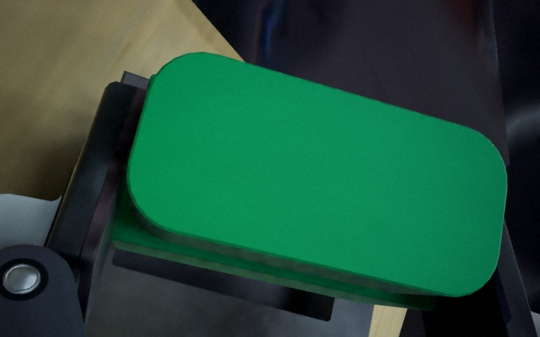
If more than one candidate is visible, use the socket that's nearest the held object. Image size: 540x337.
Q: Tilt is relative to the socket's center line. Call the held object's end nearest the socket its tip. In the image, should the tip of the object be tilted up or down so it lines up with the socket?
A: down
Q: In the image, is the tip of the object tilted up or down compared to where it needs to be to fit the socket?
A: up
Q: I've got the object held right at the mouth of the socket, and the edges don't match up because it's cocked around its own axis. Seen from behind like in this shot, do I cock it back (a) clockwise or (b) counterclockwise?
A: a
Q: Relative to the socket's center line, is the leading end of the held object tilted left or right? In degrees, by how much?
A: 4° right
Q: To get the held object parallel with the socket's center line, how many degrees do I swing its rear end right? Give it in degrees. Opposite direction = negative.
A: 4
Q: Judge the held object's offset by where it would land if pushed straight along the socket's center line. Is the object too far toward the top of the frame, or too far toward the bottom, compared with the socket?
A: Too far toward the top
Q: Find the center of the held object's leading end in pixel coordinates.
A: (256, 214)
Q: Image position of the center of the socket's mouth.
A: (239, 237)
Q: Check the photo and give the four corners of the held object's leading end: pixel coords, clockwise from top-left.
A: (147, 123), (382, 185), (362, 303), (113, 247)
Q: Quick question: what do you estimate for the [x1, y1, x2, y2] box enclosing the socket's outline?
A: [110, 150, 351, 322]
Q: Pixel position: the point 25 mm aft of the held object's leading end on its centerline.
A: (280, 202)
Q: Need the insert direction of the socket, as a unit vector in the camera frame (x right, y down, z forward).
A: [-0.29, 0.21, 0.93]
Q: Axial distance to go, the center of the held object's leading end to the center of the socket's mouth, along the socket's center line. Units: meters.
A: Can't tell exactly from nearly end-on: about 0.0120 to 0.0300 m. A look from the side would settle it.
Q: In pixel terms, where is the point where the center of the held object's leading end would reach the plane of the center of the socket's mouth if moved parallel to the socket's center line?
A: (234, 226)
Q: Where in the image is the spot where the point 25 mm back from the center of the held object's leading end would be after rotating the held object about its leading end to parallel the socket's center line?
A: (288, 199)
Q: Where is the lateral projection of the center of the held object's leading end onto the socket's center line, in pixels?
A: (263, 228)
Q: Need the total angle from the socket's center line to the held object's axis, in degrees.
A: 5
